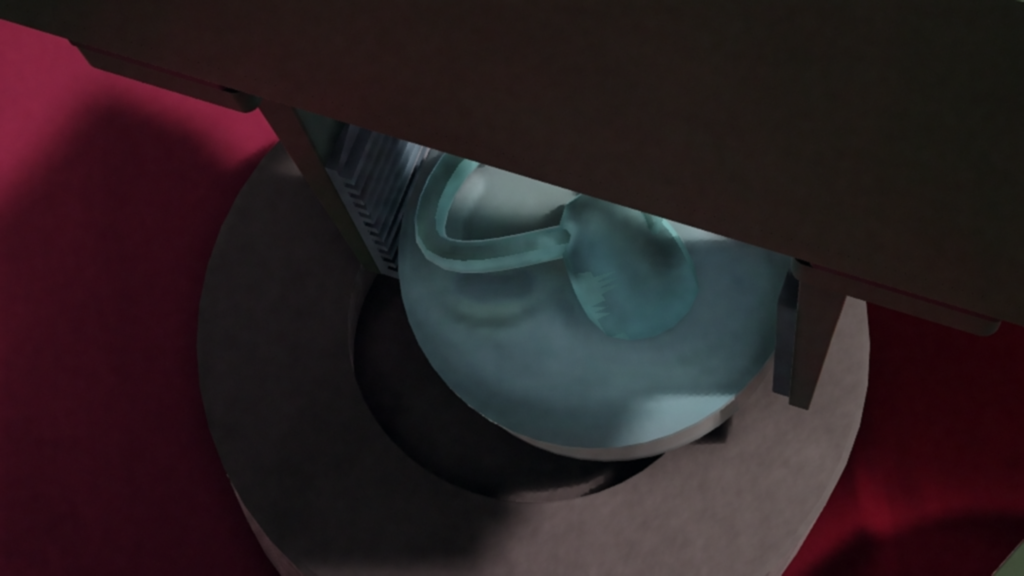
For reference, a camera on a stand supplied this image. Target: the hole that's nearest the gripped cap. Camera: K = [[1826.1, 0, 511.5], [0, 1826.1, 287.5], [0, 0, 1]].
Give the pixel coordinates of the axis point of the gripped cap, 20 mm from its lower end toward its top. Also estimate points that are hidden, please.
[599, 250]

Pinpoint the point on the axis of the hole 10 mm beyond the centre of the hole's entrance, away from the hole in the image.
[534, 301]

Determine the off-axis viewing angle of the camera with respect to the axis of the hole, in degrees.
22

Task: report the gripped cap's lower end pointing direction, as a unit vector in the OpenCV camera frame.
[0.15, 0.26, 0.95]

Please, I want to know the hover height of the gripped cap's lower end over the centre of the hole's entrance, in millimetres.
7.9

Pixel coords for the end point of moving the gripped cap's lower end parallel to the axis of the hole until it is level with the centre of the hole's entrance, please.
[608, 299]

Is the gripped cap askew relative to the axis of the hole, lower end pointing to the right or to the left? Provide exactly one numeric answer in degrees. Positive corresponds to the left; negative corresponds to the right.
-8

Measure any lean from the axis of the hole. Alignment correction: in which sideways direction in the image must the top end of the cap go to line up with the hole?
Right

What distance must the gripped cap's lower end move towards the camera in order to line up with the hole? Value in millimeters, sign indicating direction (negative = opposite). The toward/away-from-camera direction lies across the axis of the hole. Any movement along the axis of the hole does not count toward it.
5.9

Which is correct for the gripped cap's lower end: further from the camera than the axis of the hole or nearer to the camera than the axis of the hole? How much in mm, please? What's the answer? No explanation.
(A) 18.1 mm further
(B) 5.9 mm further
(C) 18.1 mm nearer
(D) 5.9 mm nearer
B

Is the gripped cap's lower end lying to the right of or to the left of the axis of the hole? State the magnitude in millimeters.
12.8 mm right

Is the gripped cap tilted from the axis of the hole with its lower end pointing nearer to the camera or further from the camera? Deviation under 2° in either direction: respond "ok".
further

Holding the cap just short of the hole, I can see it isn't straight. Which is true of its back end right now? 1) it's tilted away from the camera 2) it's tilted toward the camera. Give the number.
2
